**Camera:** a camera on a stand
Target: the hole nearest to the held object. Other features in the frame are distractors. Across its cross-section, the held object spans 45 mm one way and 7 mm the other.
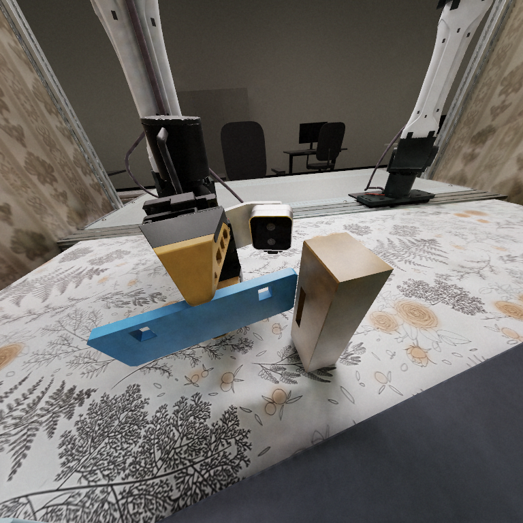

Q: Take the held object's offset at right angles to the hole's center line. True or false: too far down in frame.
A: False
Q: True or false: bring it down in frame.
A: True
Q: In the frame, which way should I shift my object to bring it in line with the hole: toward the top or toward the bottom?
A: bottom
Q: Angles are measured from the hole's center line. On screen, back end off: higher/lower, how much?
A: Lower, 5°
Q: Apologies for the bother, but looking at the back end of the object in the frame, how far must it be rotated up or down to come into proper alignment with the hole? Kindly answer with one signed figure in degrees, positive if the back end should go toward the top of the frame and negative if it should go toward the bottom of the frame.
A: +5°
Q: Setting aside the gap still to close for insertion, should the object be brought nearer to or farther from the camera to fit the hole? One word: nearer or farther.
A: farther
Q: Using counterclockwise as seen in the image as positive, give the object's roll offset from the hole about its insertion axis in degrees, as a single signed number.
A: -4
